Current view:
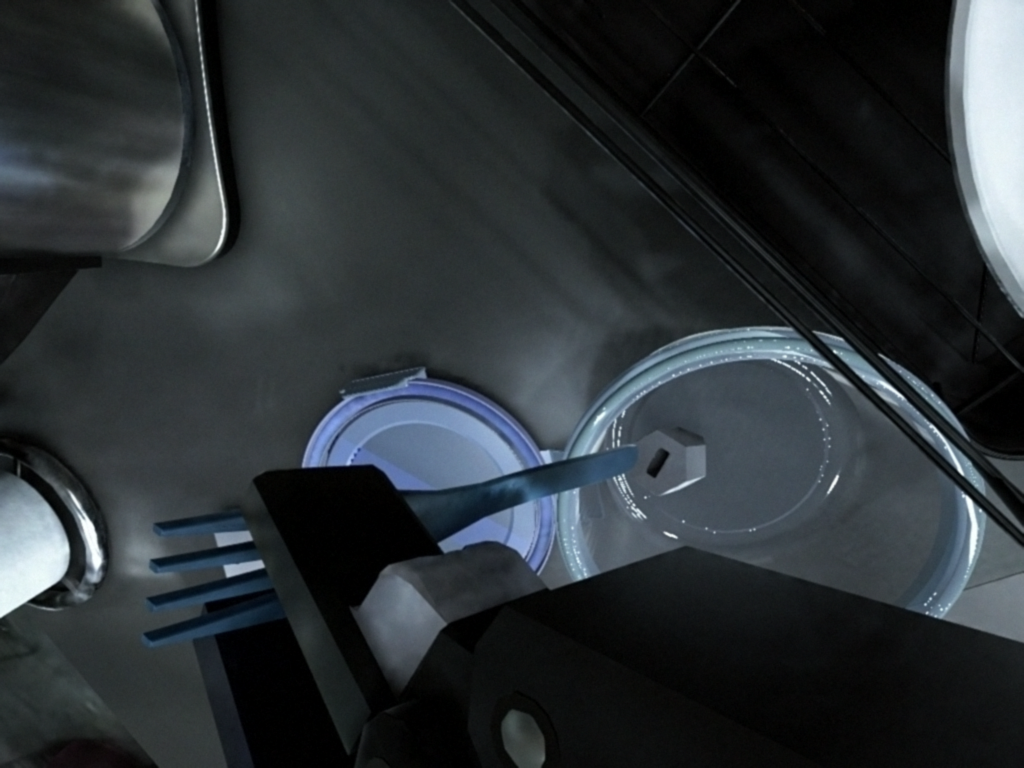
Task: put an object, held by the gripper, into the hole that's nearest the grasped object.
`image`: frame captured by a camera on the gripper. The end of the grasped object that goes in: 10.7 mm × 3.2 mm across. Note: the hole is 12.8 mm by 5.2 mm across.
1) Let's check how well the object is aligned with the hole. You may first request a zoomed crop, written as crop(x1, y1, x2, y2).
crop(560, 390, 680, 510)
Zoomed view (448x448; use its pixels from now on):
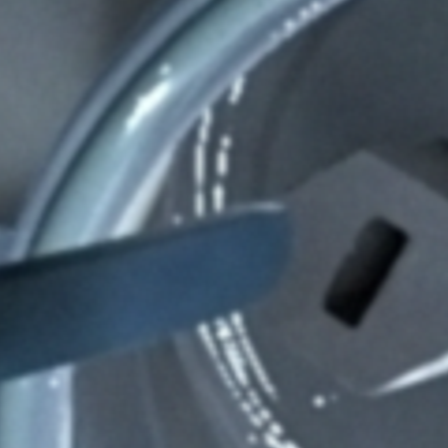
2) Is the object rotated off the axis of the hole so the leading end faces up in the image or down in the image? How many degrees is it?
3° up
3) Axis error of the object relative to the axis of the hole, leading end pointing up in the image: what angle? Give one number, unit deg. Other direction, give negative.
3
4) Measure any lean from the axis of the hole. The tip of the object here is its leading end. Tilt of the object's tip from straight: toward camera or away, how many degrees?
Toward, 2°
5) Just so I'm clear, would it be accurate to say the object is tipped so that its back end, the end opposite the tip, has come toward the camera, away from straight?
No
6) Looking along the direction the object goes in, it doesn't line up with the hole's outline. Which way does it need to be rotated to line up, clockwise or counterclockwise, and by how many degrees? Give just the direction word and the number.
clockwise 15
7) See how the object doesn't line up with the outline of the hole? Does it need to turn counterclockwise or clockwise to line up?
clockwise
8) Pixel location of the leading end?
[280, 245]
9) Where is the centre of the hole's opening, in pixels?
[363, 271]
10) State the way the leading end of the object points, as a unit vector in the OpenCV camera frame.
[0.56, 0.01, 0.83]
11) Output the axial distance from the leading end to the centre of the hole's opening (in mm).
24
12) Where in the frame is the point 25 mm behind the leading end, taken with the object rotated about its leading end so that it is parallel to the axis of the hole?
[188, 255]
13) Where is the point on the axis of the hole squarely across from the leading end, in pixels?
[291, 282]
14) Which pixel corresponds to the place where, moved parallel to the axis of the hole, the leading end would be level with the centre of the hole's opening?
[353, 237]
